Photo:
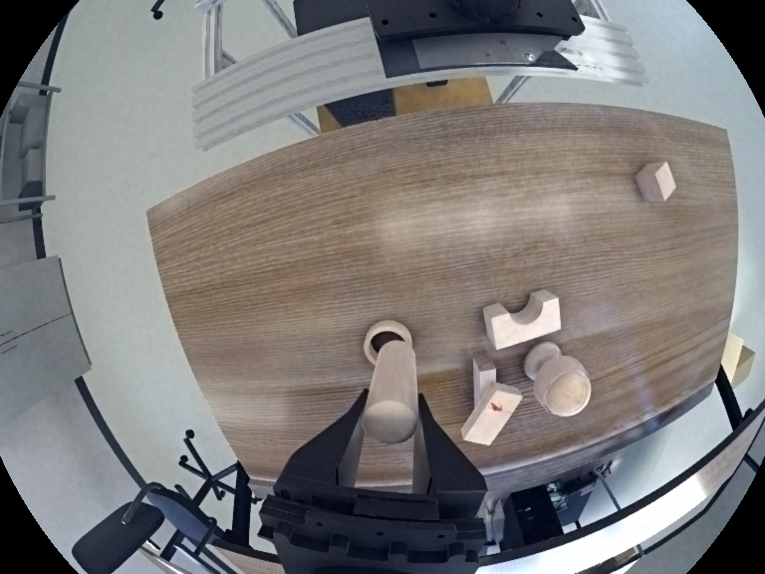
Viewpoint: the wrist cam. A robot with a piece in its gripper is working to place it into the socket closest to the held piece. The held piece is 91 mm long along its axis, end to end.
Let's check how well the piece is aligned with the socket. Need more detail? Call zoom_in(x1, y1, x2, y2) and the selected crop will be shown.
zoom_in(320, 300, 480, 460)
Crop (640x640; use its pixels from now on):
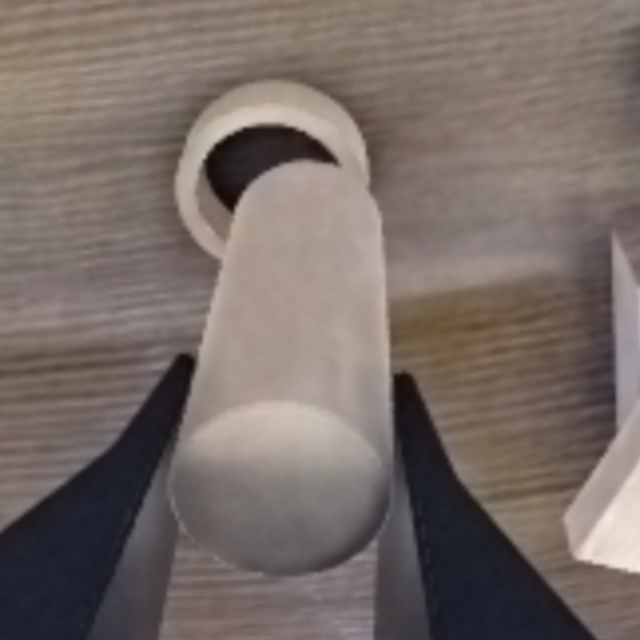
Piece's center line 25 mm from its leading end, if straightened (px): (300, 292)
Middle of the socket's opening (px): (270, 193)
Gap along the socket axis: 15 mm
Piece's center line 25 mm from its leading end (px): (302, 283)
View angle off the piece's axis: 23°
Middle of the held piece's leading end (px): (307, 229)

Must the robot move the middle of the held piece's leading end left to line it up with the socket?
Yes
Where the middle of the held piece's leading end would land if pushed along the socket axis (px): (310, 196)

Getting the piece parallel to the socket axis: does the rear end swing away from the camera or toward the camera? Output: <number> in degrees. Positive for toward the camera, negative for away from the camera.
-5
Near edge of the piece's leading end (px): (317, 161)
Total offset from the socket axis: 9 mm
